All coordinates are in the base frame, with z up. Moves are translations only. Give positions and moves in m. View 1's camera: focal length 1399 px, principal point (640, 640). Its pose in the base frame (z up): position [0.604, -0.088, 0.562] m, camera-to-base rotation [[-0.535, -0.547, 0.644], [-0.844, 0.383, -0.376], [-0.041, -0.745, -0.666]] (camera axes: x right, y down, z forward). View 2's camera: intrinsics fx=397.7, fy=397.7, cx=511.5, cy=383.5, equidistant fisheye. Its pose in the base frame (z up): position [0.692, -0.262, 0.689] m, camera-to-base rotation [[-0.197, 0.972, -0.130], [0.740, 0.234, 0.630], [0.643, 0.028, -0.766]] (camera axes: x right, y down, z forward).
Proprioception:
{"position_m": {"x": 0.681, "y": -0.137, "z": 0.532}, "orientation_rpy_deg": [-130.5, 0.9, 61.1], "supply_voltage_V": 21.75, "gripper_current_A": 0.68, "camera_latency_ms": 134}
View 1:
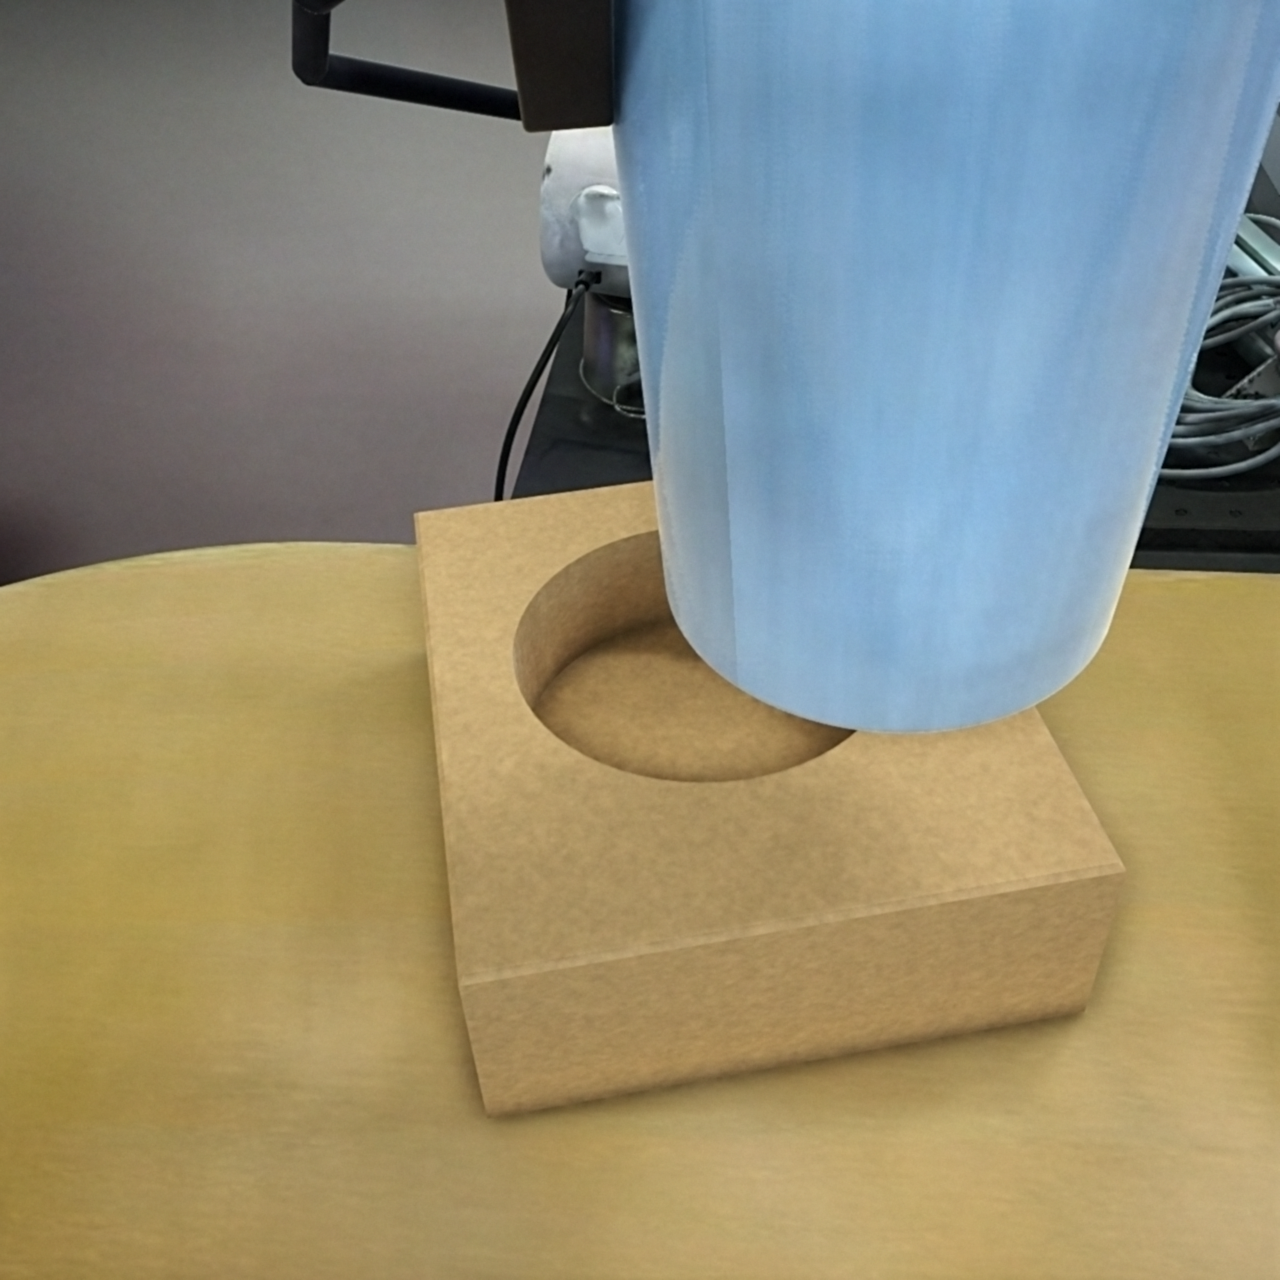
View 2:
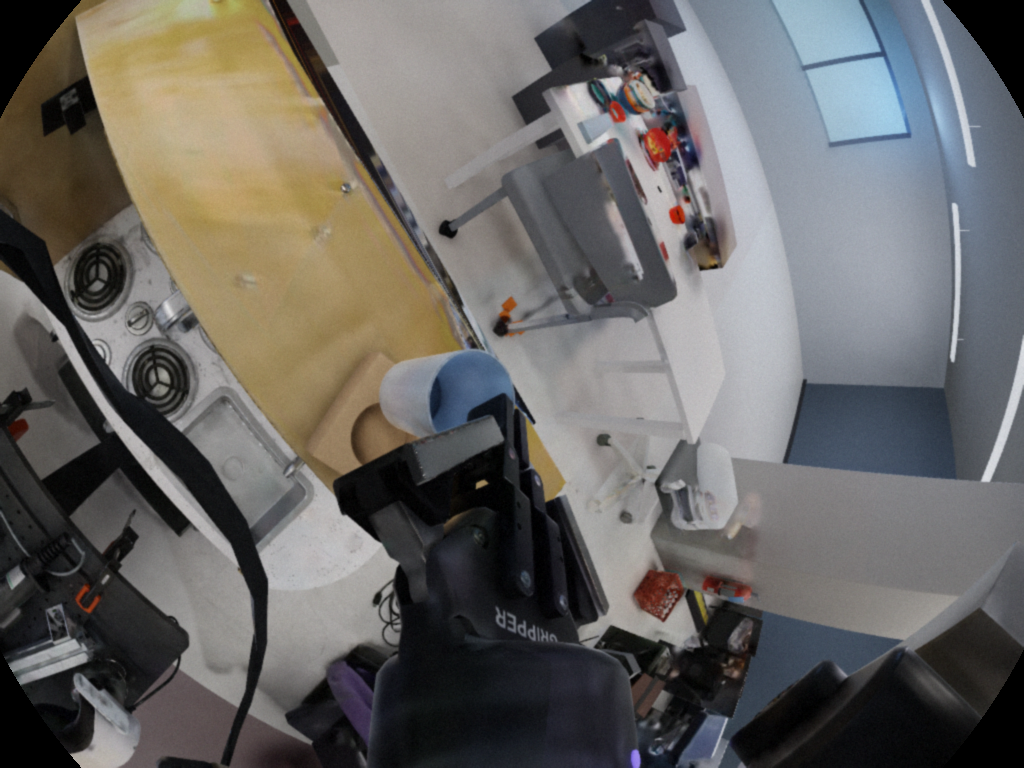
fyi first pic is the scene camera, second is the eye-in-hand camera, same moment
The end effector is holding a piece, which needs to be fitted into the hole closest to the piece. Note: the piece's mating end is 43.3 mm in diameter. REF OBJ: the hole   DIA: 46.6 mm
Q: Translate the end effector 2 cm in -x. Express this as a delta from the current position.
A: {"x": -0.020, "y": 0.000, "z": 0.000}
